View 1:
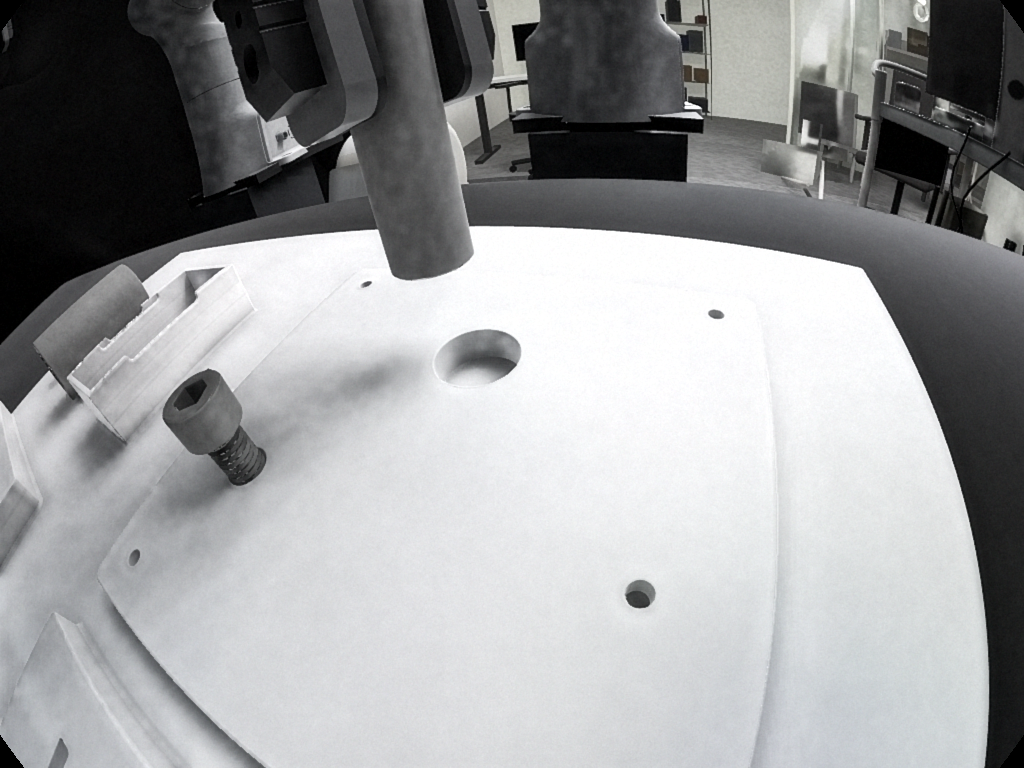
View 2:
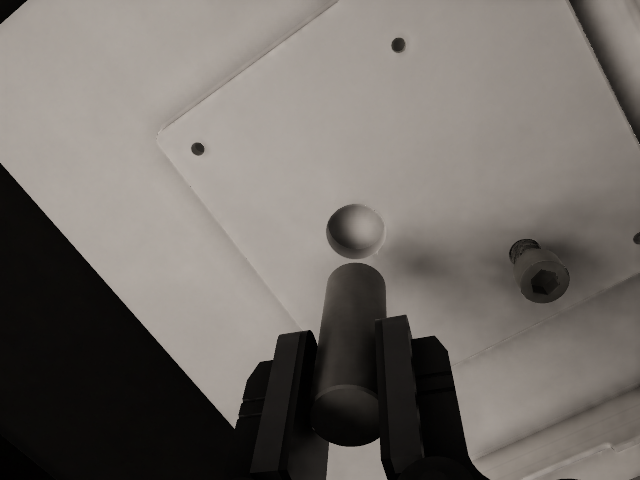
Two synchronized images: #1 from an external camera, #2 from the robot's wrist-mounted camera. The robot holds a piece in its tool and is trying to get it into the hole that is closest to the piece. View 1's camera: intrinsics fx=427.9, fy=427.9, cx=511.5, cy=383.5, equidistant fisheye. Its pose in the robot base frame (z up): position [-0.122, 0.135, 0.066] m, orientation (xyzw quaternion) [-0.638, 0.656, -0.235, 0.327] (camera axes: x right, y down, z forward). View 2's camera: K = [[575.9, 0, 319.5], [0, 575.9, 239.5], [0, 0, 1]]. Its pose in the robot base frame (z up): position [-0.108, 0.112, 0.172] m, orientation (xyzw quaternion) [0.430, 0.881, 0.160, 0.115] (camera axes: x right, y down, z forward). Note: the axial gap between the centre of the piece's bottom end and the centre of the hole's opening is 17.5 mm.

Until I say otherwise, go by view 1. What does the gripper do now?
Swing the piece's tail end 4 degrees towards the camera, pivoting on its leading end. Shift the piece 3.8 mm right and 8.3 mm towards the camera. Then guide it straight in.
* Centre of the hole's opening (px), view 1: (476, 355)
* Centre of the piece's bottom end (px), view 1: (432, 262)
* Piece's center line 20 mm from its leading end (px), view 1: (406, 159)
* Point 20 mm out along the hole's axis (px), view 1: (455, 263)
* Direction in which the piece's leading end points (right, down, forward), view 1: [0.15, 0.77, 0.62]
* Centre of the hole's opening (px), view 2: (355, 232)
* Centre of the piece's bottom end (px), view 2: (356, 287)
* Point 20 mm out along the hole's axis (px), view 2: (355, 260)
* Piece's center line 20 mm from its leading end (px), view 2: (353, 330)
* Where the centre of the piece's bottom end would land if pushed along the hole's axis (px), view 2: (356, 260)
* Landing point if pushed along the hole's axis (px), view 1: (452, 336)
